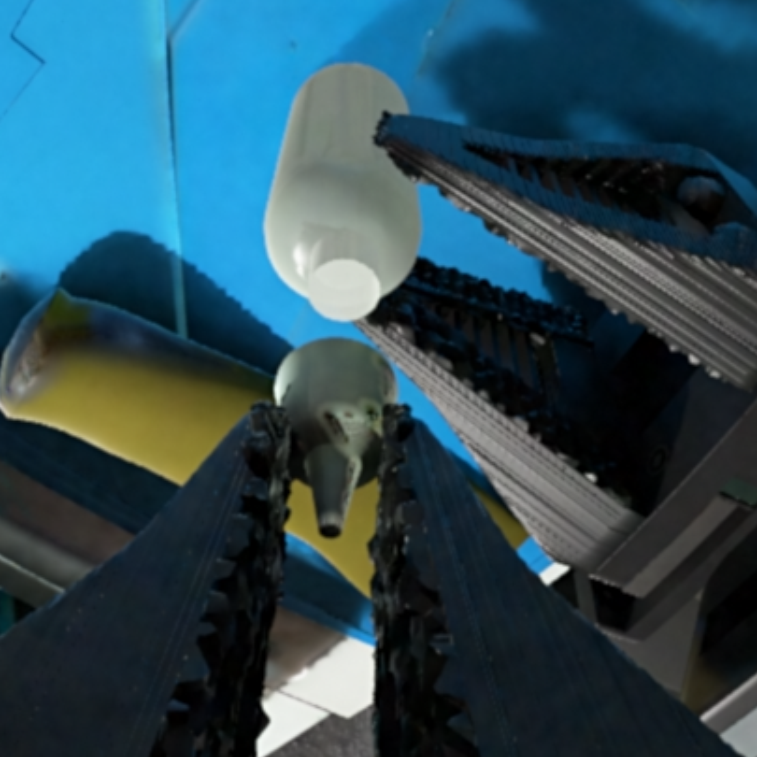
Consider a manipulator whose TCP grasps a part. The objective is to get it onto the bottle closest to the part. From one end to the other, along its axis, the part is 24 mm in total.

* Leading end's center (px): (337, 385)
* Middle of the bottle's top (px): (343, 290)
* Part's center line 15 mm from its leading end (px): (332, 471)
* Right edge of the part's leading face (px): (398, 388)
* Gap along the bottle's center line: 27 mm
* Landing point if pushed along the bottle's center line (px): (343, 274)
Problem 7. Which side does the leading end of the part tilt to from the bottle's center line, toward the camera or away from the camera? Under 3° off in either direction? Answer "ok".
ok
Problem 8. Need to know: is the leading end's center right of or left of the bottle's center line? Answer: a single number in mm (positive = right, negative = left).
0
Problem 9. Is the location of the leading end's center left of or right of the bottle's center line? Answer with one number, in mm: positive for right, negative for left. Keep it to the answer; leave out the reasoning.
0
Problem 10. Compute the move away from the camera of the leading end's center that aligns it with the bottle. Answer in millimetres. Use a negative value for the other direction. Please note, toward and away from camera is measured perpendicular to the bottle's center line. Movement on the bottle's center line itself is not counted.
3
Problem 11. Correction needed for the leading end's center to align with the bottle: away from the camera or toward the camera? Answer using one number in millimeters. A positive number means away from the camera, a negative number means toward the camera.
3
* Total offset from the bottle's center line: 3 mm
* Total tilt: 0.9°
